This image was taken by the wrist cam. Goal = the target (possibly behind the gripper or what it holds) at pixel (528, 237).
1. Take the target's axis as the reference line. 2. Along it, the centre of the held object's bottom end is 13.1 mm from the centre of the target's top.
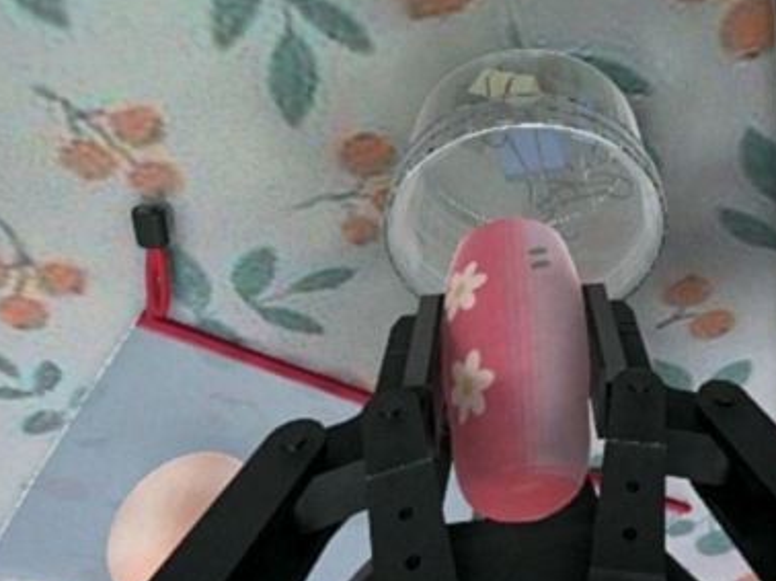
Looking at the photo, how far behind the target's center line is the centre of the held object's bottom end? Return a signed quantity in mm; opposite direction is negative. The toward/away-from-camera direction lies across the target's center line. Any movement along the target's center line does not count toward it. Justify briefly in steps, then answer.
Leading end at (510, 252), target at (528, 237)
Gap along the axis ≈ 13.1 mm
Pushed straight on, it lands at (511, 224)
Its miss has a component of 12.9 px toward the viewer
Scale that way ≈ 2.31 px/mm
Offset = 12.9 / 2.31 = 5.6 mm
So: -5.6

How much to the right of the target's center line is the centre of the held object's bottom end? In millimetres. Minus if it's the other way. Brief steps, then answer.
Leading end at (510, 252), target at (528, 237)
Gap along the axis ≈ 13.1 mm
Pushed straight on, it lands at (511, 224)
Its miss has a component of 17.5 px to the left
Scale that way ≈ 3.03 px/mm
Offset = 17.5 / 3.03 = 5.8 mm
So: -5.8

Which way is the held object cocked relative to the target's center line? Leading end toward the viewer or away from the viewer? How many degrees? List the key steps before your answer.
If it were straight, the held object would be seen about 43° from end-on
It's seen about 54° from end-on
Its back end leans 54 - 43 = 11° away from the viewer, so its leading end points toward the viewer
So: Toward, 11 degrees

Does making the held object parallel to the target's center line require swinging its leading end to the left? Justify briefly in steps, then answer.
Leading end at (510, 252)
50 mm back along its center line: (520, 412)
If it were straight, that would be at (506, 393)
The difference has a component of 13.7 px to the right
At about 4.04 px/mm, that's 13.7 / 4.04 = 3.4 mm
Its back end leans asin(3.4 / 50) = 4° that way, so its leading end points to the left
So: No
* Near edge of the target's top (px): (530, 116)
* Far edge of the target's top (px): (527, 333)
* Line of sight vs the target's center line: 42 degrees
